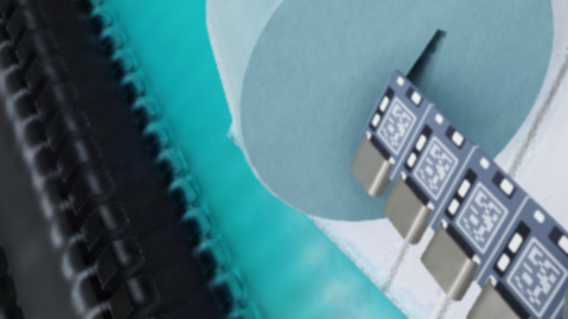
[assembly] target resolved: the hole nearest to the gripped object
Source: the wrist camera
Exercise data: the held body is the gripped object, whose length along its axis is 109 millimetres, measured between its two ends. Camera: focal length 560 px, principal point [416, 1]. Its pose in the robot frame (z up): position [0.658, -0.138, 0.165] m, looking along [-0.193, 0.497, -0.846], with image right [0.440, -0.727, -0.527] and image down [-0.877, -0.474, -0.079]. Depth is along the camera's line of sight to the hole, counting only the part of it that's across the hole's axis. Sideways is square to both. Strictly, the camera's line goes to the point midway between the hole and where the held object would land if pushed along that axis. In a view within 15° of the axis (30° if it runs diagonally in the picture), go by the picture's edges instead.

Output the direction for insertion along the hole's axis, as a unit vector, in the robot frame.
[0.00, 0.90, -0.43]
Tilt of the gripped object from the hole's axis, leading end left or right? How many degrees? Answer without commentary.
7° left
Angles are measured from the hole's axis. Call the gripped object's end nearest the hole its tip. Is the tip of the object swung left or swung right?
It's swung left.
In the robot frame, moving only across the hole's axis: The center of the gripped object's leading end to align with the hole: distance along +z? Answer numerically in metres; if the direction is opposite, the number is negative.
-0.0071
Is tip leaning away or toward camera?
toward
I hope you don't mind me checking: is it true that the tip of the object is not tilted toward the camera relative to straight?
No
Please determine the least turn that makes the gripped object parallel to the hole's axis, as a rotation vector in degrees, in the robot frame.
[-12, 0, 0]
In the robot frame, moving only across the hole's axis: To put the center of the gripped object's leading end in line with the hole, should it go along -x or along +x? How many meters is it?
0.0063 m +x
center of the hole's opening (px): [414, 85]
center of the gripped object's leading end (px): [372, 115]
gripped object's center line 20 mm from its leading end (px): [441, 190]
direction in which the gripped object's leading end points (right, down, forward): [-0.59, -0.44, 0.68]
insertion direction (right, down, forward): [-0.43, -0.39, 0.81]
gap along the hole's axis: 0.0031 m
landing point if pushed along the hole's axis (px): [366, 106]
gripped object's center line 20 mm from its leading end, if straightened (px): [420, 190]
